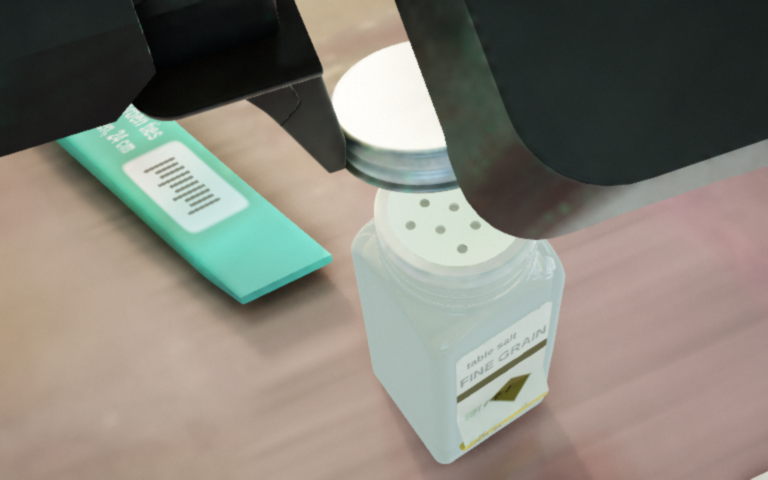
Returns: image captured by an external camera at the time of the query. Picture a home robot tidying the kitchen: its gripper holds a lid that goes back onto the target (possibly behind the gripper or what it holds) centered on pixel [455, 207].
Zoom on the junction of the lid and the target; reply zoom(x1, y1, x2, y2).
zoom(230, 40, 640, 450)
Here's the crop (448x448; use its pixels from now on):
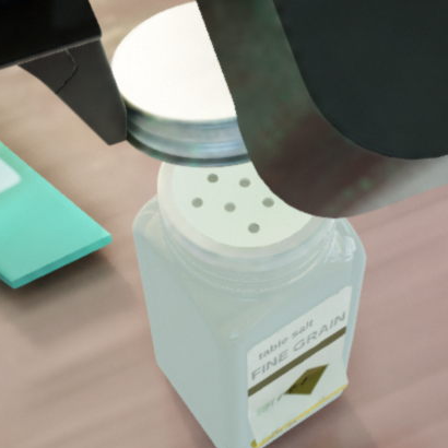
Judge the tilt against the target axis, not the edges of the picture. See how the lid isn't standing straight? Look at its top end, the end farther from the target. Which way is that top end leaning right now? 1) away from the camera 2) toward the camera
1
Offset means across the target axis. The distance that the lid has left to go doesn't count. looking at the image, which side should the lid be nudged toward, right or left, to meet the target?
right
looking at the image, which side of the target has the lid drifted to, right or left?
left
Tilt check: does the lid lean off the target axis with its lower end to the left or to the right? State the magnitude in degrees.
Right, 4°
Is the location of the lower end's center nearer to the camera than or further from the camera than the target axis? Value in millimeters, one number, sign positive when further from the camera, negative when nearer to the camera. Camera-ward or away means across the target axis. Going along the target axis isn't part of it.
6.8
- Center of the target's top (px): (246, 182)
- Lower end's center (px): (220, 97)
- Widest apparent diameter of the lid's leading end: 219 px
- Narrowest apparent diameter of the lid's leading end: 133 px
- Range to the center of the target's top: 25.2 cm
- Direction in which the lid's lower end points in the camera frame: [0.13, 0.72, 0.68]
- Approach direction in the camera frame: [0.07, 0.53, 0.84]
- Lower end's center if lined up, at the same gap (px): (245, 122)
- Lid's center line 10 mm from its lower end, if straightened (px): (219, 65)
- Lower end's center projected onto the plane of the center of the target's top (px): (223, 157)
